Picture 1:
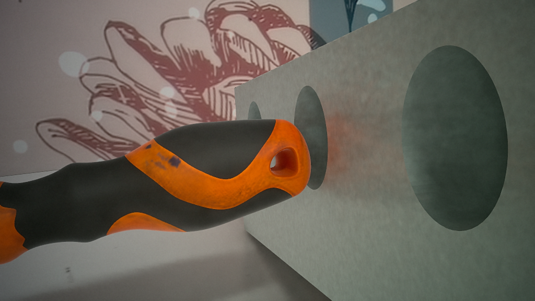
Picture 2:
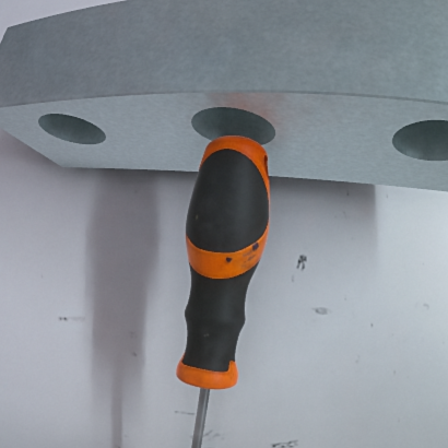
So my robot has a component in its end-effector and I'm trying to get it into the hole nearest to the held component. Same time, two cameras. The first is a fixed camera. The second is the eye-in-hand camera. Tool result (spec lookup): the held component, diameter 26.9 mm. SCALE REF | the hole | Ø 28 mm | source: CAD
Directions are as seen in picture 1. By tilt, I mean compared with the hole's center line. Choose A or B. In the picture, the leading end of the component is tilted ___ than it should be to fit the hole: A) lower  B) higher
B
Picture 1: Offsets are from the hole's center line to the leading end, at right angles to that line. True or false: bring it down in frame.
False
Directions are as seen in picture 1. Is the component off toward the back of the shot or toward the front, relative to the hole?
Toward the front
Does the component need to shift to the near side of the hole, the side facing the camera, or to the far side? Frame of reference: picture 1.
far
